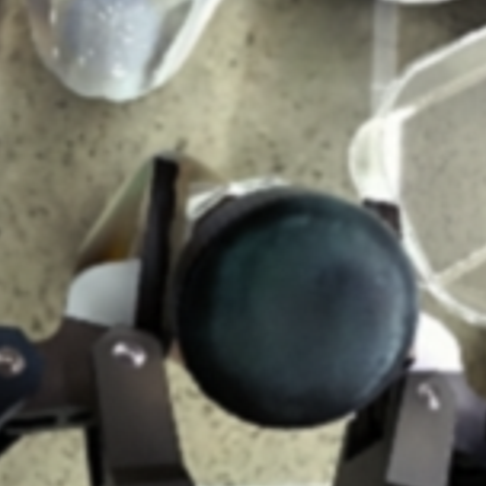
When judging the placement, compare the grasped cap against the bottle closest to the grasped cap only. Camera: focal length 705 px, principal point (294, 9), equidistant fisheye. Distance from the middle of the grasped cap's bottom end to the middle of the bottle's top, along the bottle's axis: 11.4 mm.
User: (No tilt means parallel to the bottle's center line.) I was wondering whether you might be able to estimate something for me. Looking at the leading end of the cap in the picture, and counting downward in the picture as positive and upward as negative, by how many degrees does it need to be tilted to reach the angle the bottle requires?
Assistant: +13°

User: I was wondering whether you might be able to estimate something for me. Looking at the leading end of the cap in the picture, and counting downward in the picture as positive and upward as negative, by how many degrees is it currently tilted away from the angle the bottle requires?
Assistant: -13°

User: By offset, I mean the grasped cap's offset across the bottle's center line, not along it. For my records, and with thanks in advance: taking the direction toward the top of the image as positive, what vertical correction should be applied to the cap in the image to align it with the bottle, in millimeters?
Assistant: +5.2 mm

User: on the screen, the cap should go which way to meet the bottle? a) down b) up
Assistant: b
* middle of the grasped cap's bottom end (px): (284, 296)
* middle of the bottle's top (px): (266, 266)
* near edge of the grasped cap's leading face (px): (169, 280)
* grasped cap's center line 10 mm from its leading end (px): (298, 312)
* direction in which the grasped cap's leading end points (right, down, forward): [-0.24, 0.12, 0.96]
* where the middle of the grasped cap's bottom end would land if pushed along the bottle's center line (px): (267, 293)
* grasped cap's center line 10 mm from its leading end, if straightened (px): (301, 299)
